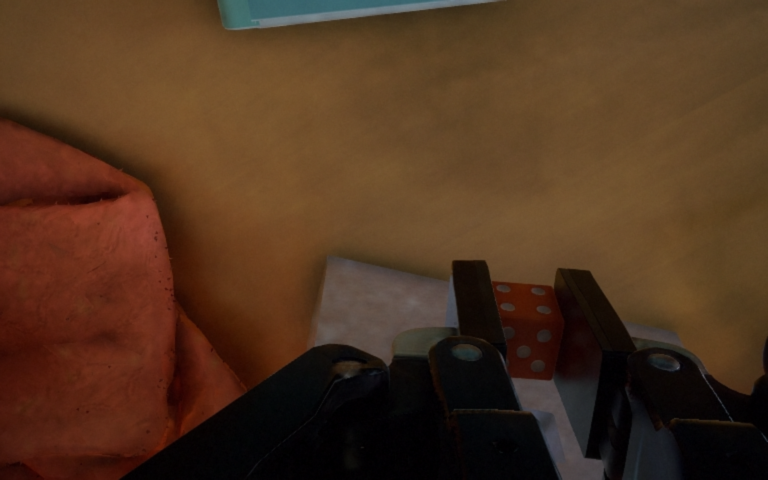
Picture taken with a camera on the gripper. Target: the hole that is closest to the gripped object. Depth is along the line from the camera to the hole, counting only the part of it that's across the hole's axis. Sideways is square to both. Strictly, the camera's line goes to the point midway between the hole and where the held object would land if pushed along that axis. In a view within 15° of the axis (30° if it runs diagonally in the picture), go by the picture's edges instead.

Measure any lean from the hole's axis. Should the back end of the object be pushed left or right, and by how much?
Right, 9°

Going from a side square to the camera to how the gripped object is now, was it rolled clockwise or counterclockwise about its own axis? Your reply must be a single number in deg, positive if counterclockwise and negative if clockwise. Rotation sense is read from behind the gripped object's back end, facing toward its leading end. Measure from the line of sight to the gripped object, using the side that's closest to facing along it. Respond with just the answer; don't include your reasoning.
13

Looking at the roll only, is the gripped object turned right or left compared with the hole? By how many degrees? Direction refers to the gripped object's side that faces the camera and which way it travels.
0 degrees

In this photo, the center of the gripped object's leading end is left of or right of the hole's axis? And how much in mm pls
8.2 mm left
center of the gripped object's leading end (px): (512, 359)
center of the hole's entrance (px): (524, 430)
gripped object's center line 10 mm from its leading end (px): (520, 319)
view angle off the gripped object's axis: 56 degrees
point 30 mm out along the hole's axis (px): (572, 320)
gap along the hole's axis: 16.7 mm
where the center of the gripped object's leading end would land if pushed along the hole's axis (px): (488, 418)
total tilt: 9 degrees
